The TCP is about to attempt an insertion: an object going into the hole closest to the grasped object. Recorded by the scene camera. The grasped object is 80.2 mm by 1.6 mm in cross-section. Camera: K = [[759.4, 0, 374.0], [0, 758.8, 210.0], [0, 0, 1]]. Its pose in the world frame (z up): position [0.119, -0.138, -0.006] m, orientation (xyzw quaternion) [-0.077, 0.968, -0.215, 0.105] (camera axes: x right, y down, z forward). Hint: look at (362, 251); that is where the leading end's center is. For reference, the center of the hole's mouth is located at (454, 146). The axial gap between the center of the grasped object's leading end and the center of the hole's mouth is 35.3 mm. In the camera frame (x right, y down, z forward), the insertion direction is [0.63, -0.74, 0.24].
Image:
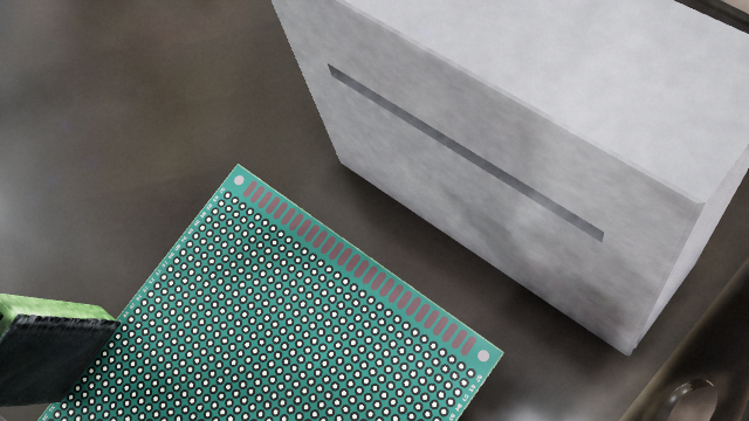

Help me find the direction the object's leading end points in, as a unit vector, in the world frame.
[-0.46, -0.88, 0.14]
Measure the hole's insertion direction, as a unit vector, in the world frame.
[-0.48, -0.88, 0.00]
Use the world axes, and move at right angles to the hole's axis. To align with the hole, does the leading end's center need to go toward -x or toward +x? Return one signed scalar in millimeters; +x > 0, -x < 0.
0
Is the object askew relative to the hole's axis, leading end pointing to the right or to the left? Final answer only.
left
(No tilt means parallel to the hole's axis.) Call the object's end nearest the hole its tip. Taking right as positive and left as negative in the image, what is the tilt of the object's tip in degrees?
-4°
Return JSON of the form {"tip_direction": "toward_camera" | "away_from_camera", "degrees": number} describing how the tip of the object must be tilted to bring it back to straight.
{"tip_direction": "away_from_camera", "degrees": 7}
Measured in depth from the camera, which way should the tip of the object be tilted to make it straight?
Away from the camera
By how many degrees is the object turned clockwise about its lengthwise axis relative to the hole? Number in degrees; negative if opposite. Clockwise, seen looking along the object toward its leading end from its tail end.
5
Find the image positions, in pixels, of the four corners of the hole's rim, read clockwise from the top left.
(327, 62), (604, 232), (601, 242), (331, 75)
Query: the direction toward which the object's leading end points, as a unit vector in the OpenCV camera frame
[0.59, -0.80, 0.12]
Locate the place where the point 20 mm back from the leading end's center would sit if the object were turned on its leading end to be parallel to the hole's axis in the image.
(306, 316)
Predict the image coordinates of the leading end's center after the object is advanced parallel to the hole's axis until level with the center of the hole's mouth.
(453, 145)
